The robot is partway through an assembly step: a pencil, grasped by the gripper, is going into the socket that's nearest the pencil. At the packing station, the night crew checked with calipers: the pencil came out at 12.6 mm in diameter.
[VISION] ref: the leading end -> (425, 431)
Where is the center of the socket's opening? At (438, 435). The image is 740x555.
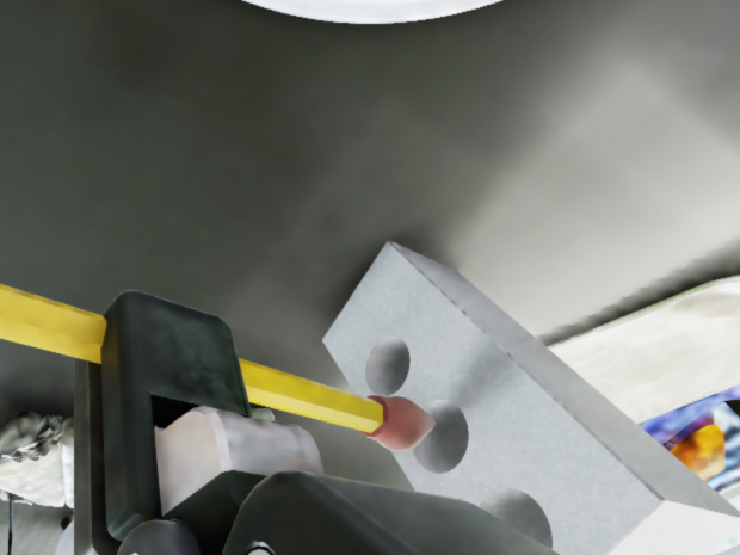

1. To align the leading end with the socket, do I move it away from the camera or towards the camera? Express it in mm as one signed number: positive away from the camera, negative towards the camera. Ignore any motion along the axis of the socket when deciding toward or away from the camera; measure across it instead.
-2.1
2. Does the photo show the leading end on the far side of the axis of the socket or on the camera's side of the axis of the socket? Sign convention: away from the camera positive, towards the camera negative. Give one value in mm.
2.1
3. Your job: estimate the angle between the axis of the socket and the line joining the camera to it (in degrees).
42
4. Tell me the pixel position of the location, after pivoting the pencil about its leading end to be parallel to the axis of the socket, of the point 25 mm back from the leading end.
(348, 412)
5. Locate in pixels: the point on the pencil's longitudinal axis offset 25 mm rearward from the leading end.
(360, 413)
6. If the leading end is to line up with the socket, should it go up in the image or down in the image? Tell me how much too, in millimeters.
0.3 mm down
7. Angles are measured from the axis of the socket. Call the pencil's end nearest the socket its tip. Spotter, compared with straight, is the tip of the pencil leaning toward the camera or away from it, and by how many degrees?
Away from the camera, 9°
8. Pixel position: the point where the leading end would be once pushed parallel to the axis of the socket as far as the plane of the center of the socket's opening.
(432, 433)
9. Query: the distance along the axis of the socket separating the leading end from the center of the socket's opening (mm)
2.2
